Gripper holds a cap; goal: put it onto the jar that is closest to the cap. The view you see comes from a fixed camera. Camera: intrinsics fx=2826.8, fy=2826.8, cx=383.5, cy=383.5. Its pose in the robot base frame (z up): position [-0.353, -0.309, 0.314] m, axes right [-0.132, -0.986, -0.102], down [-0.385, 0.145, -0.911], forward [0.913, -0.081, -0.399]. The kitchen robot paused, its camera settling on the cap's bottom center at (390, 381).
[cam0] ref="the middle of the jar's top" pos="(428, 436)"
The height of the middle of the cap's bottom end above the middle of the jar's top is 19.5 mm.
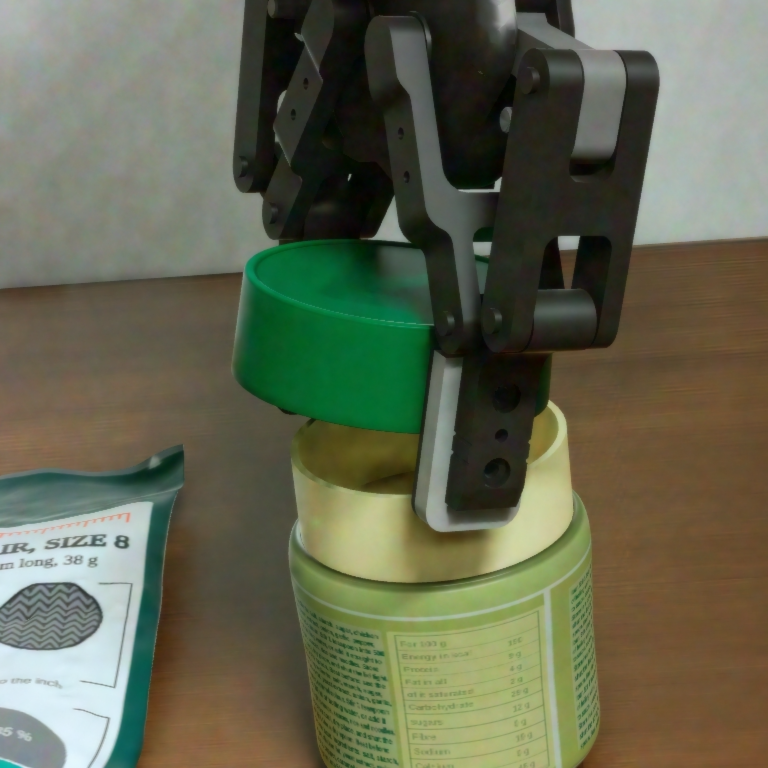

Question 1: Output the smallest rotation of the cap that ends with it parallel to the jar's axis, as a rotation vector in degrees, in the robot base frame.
[-12, -5, 0]

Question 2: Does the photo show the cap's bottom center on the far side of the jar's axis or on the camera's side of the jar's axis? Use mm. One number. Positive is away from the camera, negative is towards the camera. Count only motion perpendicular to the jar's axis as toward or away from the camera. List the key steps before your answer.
Bottom at (390, 381), jar at (428, 436)
Gap along the axis ≈ 19.5 mm
Pushed straight on, it lands at (399, 463)
Its miss has a component of 24.0 px towards the camera
Scale that way ≈ 1.92 px/mm
Offset = 24.0 / 1.92 = 12.5 mm
=> -12.5

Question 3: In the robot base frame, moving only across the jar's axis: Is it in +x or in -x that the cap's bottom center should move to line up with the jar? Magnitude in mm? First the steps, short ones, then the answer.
Move right ≈ 6.9 mm, along [-0.10, -1.00, 0.00]
Move away from the camera ≈ 12.5 mm, along [1.00, -0.10, 0.00]
x: 6.9 × -0.1 + 12.5 × 1.0 = 11.8 mm
=> +x, 11.8 mm

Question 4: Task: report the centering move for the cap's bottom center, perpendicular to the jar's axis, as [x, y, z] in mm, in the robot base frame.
[11.7, -8.1, 0.0]

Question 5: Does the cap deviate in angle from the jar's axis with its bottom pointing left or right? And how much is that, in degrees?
left, 12°

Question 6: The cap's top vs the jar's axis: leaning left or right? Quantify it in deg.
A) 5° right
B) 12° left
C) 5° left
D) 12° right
D

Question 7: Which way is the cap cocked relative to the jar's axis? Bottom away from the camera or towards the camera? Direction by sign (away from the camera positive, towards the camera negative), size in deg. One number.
-6

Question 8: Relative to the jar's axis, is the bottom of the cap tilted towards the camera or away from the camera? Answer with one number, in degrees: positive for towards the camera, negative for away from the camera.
6
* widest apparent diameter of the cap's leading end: 319 px
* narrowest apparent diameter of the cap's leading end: 95 px
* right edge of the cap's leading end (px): (548, 395)
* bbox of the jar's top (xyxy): [288, 379, 567, 497]
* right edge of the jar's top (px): (567, 421)
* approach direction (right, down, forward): [0.10, 0.91, 0.40]
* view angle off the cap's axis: 73°
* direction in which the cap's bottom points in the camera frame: [-0.10, 0.95, 0.30]
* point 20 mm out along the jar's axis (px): (419, 353)
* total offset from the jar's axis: 14.3 mm
